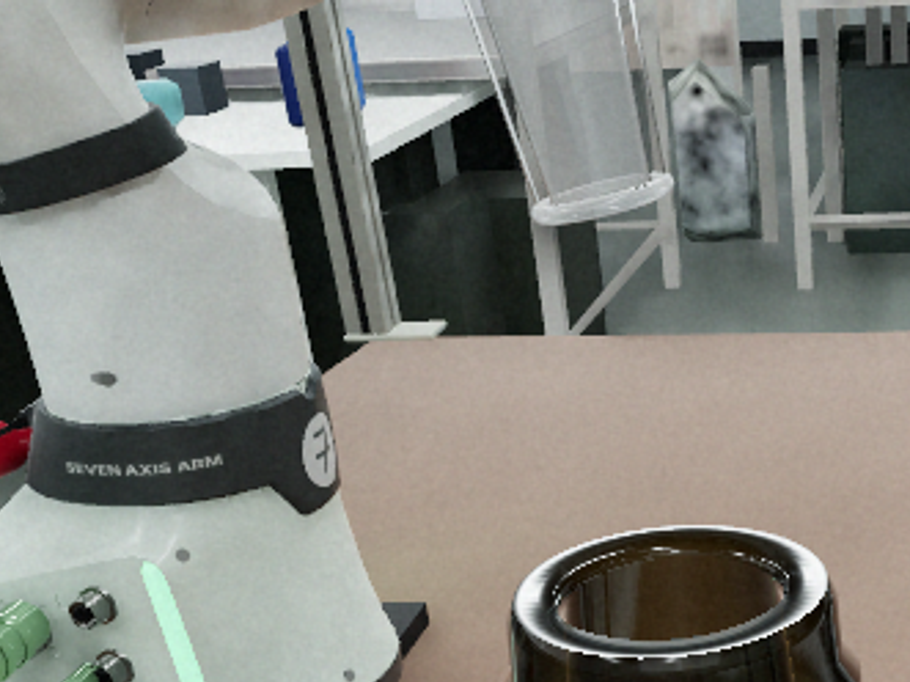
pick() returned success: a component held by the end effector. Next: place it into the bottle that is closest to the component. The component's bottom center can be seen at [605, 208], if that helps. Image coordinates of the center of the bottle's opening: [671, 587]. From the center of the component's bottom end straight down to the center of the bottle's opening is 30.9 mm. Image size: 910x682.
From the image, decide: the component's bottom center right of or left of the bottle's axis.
left
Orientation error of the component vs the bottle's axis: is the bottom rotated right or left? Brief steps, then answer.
Bottom at [605, 208]
10 mm back along its center line: [572, 85]
If it were straight, that would be at [591, 83]
The difference has a component of 19.4 px left
At about 12.32 px/mm, that's 19.4 / 12.32 = 1.6 mm
Its tail end leans asin(1.6 / 10) = 9° that way, so its bottom points right
=> right
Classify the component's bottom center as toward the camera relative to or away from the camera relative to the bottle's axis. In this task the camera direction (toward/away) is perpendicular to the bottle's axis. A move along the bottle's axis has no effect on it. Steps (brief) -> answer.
Bottom at [605, 208], bottle at [671, 587]
Gap along the axis ≈ 30.9 mm
Pushed straight in, it lands at [642, 544]
Its miss has a component of 45.5 px away from the camera
Scale that way ≈ 4.39 px/mm
Offset = 45.5 / 4.39 = 10.4 mm
=> away
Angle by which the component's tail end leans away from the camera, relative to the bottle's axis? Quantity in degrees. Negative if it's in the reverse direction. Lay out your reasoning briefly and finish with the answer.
Bottom at [605, 208]
10 mm back along its center line: [572, 85]
If it were straight, that would be at [591, 83]
The difference has a component of 0.9 px away from the camera
At about 1.55 px/mm, that's 0.9 / 1.55 = 0.6 mm
Its tail end leans asin(0.6 / 10) = 3° that way, so its bottom points toward the camera
=> 3
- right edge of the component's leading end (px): [676, 190]
